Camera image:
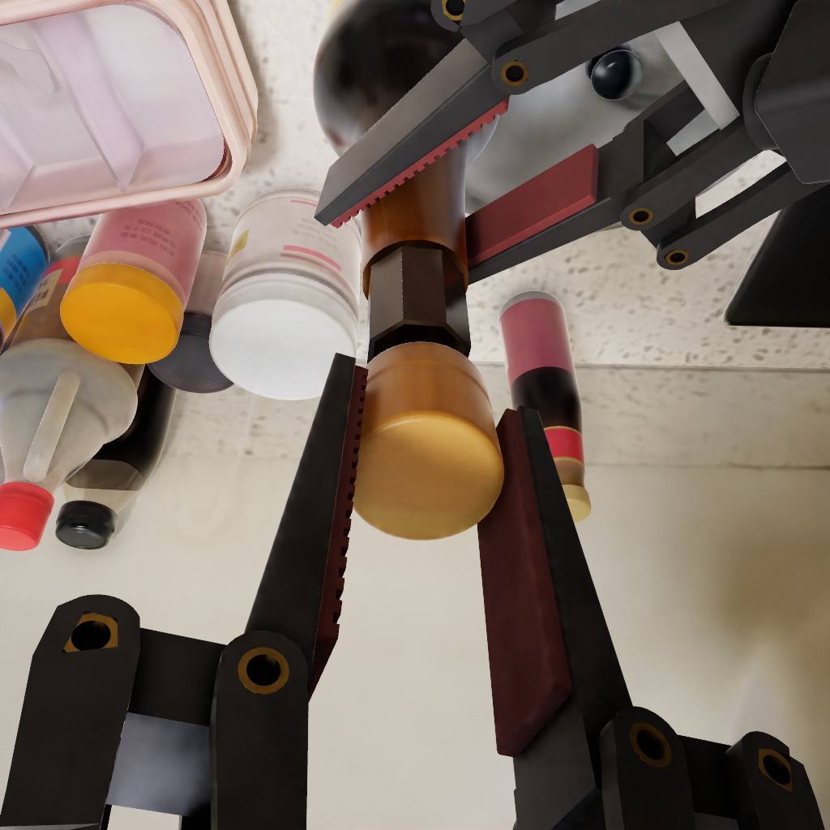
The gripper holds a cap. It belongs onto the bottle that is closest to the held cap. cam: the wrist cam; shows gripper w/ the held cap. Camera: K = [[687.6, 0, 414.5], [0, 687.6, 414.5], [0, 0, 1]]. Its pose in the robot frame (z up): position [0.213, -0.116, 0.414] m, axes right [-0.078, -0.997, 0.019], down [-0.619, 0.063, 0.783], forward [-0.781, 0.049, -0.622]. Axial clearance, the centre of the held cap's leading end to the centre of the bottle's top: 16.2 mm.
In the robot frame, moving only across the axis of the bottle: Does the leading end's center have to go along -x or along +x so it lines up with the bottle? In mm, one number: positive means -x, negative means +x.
2.0

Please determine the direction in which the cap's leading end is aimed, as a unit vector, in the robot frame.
[-0.32, 0.02, -0.95]

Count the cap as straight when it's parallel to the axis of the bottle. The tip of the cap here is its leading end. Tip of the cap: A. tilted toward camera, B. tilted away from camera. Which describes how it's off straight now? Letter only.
B

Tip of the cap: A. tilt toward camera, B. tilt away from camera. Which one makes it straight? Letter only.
A

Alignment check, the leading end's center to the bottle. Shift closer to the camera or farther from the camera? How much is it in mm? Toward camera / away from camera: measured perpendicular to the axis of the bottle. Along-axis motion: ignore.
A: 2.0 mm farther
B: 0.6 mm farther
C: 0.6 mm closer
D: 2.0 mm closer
A

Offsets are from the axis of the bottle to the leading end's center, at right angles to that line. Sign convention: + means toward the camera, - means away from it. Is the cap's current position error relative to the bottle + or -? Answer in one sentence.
The error is +.

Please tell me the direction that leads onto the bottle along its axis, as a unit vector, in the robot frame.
[0.00, 0.00, -1.00]

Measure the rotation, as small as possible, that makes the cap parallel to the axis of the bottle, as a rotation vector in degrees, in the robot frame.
[-1, -19, 0]
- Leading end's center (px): (420, 401)
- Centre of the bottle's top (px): (417, 358)
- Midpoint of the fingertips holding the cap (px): (423, 427)
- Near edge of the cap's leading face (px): (418, 340)
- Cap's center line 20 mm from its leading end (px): (422, 448)
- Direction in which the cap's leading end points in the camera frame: [-0.02, -0.54, 0.84]
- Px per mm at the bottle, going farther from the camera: 2.6
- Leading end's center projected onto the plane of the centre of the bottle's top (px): (418, 353)
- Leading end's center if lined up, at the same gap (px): (419, 406)
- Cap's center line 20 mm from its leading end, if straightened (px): (422, 468)
